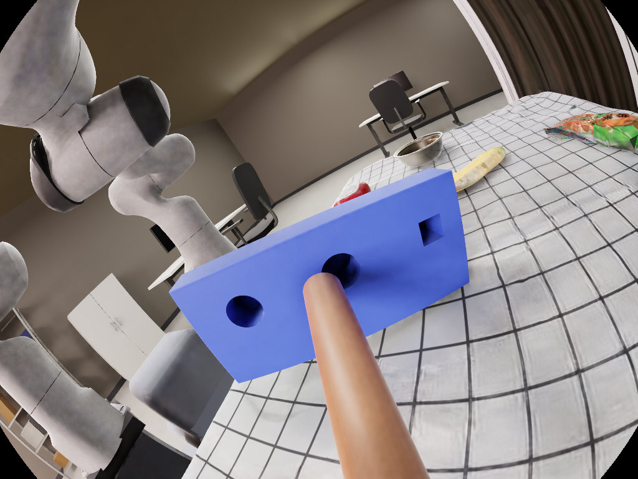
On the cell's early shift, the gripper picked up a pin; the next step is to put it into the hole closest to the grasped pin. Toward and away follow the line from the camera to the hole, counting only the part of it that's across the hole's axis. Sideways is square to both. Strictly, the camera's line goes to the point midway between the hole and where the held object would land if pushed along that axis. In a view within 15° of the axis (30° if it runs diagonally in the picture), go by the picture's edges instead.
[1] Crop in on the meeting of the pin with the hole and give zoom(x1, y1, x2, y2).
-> zoom(240, 220, 400, 380)
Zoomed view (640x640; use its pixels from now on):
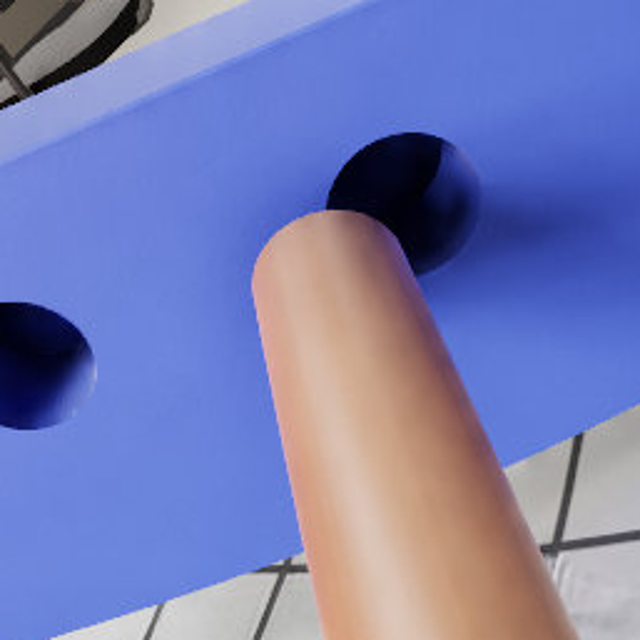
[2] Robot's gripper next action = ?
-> Tilt the pin's rear end 3 degrees toward the camera, pivoting on its leading end. Move the pin 16.7 mm right. Then guide it straight in.
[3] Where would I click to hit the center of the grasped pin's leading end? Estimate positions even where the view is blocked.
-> (328, 275)
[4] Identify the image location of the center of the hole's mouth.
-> (405, 208)
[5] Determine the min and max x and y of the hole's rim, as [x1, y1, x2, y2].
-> [326, 133, 481, 278]
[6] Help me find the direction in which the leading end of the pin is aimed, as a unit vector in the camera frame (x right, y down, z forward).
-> [-0.16, -0.35, 0.92]
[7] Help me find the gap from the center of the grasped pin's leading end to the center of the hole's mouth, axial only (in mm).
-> 11.0 mm
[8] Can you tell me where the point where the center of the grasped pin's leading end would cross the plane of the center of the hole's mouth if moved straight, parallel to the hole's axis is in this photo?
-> (318, 246)
